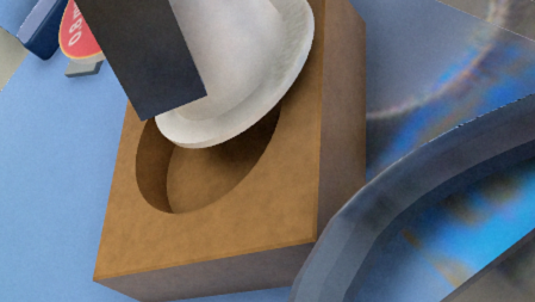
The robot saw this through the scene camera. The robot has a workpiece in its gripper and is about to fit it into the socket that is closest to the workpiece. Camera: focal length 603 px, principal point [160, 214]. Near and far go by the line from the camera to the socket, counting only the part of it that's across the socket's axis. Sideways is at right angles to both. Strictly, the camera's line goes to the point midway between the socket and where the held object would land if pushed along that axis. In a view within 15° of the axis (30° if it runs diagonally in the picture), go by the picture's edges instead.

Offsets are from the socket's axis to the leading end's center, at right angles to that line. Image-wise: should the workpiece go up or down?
Down

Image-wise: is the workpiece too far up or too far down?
Too far up

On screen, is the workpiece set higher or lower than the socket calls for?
higher

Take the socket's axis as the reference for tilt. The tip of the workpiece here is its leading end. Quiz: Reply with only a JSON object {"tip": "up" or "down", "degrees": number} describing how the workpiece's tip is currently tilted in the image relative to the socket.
{"tip": "down", "degrees": 2.7}

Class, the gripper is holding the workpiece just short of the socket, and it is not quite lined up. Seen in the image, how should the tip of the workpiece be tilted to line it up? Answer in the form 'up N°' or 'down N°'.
up 2.7°

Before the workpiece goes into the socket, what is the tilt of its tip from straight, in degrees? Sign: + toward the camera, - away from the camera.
+2.9°

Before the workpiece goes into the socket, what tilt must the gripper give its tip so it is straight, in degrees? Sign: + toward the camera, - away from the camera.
-2.9°

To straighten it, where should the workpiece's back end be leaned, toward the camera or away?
It should be leaned toward the camera.
